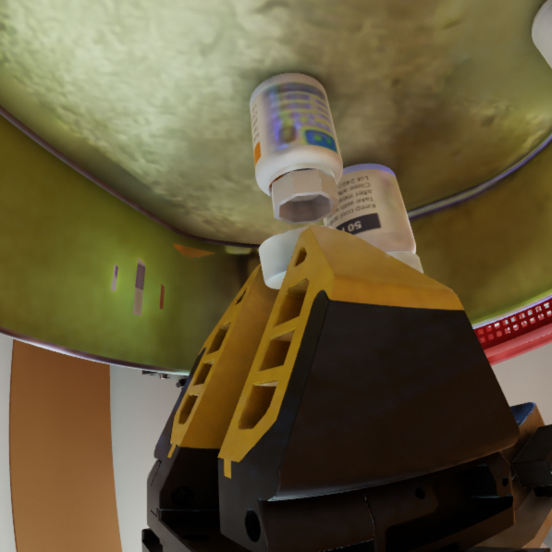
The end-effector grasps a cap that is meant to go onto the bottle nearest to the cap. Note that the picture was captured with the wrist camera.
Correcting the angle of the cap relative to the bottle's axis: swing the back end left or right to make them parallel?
left

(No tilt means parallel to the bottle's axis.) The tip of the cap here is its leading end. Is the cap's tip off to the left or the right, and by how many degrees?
The left, 4°

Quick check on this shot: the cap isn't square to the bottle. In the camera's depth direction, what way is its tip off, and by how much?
Toward the camera, 6°

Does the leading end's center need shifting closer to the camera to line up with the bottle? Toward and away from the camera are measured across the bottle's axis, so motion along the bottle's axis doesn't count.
yes
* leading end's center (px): (299, 241)
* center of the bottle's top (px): (305, 209)
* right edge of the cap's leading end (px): (339, 232)
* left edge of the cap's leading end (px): (258, 250)
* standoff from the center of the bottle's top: 5 mm
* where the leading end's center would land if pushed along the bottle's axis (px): (297, 226)
